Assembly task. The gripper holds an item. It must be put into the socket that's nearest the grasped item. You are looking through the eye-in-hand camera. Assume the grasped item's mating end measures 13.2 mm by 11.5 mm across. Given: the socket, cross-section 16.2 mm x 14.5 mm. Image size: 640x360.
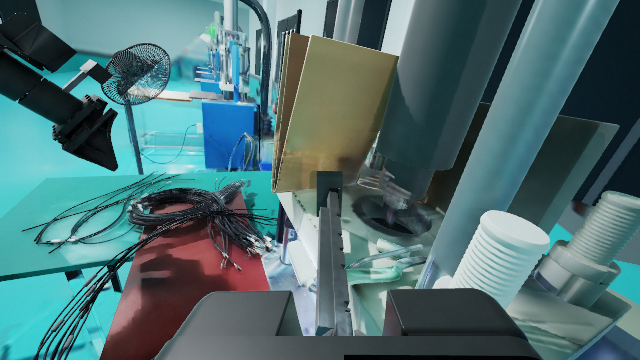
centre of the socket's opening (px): [333, 193]
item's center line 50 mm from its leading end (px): [333, 217]
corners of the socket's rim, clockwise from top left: [328, 188], [339, 188], [338, 198], [328, 198]
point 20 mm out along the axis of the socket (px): [334, 200]
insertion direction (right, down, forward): [0.00, -0.41, 0.91]
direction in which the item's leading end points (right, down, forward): [0.01, -0.42, 0.91]

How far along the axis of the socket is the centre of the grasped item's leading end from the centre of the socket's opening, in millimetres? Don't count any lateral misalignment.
Unclear from this far: about 0 to 22 mm. A closer look would settle it.
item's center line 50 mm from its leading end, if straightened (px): [334, 216]
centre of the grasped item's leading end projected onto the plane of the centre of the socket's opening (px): [331, 191]

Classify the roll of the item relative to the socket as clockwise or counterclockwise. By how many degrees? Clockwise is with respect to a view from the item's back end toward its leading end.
Unclear from this view: somewhere between 21 degrees clockwise and 8 degrees counterclockwise. A closer look or another angle would help.

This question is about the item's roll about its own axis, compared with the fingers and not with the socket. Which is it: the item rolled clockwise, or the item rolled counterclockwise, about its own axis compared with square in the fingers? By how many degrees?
Can't tell exactly from this view: somewhere between 40 degrees clockwise and 12 degrees clockwise. A closer look or another angle would help.

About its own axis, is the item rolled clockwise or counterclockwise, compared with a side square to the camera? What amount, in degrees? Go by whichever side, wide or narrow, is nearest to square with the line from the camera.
Unclear from this view: somewhere between 21 degrees clockwise and 7 degrees counterclockwise. A closer look or another angle would help.

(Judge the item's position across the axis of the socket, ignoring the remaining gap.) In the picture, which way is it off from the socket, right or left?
left

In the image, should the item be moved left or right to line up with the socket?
Right
